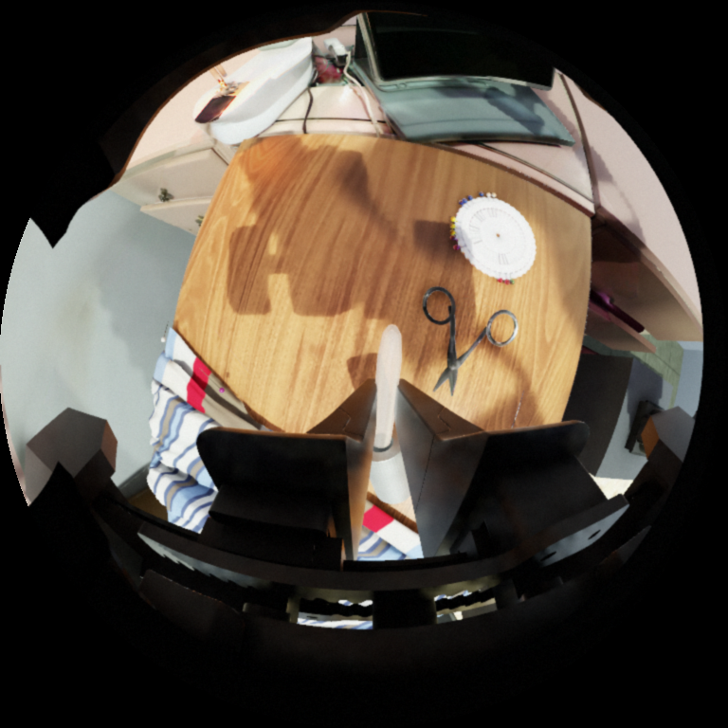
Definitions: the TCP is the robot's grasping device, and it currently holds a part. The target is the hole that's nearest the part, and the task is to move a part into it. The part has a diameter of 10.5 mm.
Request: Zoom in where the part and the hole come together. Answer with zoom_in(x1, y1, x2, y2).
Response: zoom_in(310, 390, 410, 490)
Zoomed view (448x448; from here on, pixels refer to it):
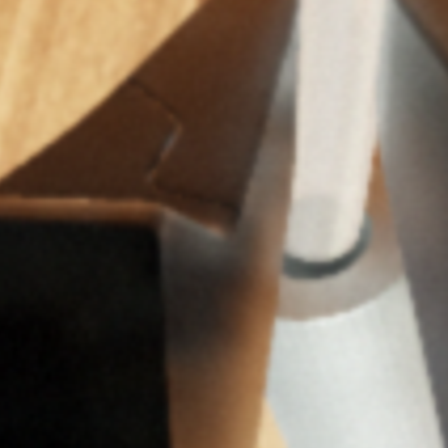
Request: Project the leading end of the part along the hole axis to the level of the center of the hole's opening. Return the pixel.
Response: (319, 235)
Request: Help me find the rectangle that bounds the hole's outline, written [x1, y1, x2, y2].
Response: [260, 195, 372, 279]
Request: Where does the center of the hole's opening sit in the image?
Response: (316, 236)
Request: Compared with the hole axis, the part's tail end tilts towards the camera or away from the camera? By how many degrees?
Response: towards, 12°
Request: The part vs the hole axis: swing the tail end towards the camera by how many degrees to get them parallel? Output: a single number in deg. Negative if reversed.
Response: -12
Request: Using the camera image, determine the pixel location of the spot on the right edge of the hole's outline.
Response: (371, 219)
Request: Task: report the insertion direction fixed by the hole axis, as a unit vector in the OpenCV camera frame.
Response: [0.24, 0.84, 0.48]
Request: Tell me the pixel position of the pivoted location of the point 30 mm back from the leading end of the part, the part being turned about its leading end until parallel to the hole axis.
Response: (256, 27)
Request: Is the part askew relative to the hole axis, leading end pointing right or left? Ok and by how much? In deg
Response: left, 13°
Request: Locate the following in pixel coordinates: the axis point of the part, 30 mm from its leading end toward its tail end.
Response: (334, 55)
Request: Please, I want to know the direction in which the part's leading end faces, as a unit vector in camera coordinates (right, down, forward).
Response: [-0.01, 0.77, 0.64]
